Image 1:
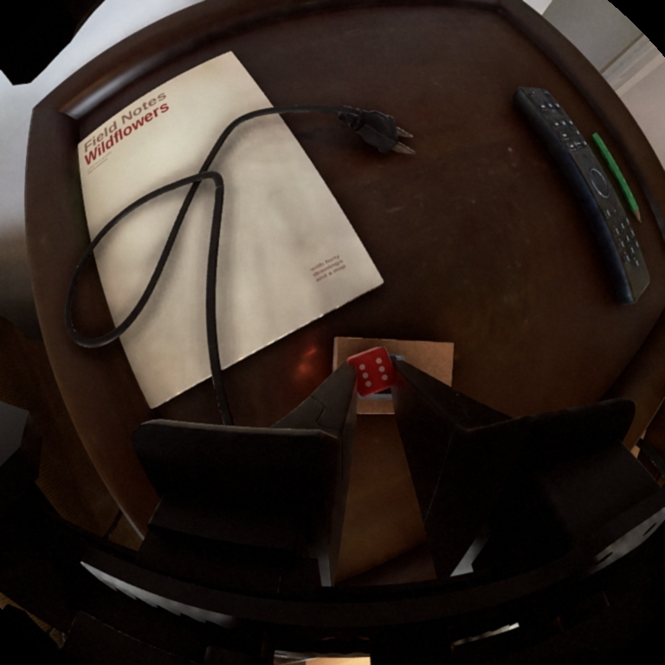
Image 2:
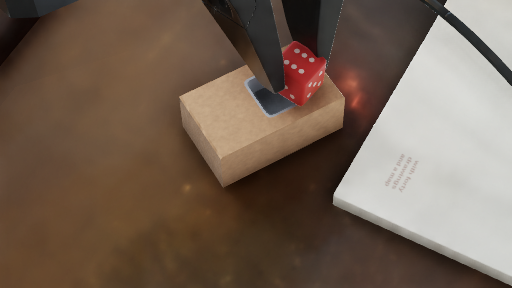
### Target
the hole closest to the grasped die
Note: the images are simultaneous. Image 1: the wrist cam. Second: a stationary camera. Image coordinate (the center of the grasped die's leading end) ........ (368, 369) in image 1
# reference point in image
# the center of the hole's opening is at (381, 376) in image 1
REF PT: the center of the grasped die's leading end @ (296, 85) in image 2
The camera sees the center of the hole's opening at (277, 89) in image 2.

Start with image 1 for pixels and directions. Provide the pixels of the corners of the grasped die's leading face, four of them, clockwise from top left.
(344, 358), (378, 345), (391, 379), (357, 392)
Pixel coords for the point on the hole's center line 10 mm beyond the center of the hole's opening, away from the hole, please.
(387, 380)
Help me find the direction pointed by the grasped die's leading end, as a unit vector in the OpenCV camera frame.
[-0.01, 0.05, 1.00]
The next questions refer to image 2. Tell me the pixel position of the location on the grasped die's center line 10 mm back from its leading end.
(298, 68)
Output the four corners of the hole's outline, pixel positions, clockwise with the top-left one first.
(244, 82), (286, 62), (311, 96), (269, 116)
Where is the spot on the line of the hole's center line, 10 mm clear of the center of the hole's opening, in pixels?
(277, 71)
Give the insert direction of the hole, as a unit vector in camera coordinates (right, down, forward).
[0.02, 0.54, 0.84]
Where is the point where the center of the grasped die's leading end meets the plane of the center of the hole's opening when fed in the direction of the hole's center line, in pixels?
(296, 88)
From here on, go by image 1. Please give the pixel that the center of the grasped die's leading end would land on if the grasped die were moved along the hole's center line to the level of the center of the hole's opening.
(367, 369)
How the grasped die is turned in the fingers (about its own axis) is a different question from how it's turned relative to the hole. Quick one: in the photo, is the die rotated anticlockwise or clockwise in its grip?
It's rotated anticlockwise in its grip.
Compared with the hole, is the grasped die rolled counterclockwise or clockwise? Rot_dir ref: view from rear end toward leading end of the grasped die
Counterclockwise
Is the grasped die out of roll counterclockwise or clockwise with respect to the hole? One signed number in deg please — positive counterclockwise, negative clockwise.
23
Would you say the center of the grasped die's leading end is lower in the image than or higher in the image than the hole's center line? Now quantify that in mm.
Higher, 3.1 mm
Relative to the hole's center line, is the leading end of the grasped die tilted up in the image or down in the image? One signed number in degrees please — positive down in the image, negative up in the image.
1
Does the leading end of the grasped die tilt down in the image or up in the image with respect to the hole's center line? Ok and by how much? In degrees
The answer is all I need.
Down, 1°
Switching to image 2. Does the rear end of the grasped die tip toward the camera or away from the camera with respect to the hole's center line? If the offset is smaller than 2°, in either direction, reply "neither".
neither
